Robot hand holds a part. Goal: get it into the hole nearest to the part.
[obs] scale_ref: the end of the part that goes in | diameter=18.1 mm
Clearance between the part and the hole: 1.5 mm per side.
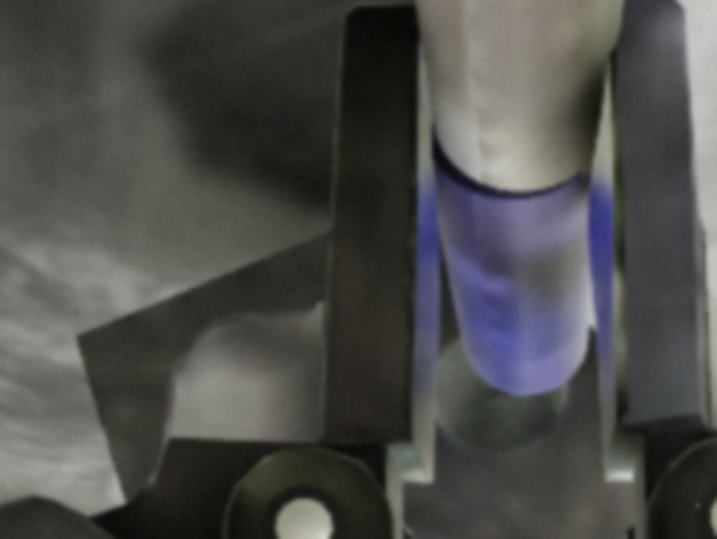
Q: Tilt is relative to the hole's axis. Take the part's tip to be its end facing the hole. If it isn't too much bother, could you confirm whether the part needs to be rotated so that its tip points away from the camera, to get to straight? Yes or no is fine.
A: No
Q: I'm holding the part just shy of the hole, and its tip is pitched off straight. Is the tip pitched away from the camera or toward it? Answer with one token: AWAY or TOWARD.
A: AWAY
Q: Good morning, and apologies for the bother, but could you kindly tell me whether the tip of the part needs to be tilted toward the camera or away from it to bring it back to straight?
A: Toward
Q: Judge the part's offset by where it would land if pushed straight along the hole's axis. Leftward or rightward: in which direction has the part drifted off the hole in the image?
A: Rightward
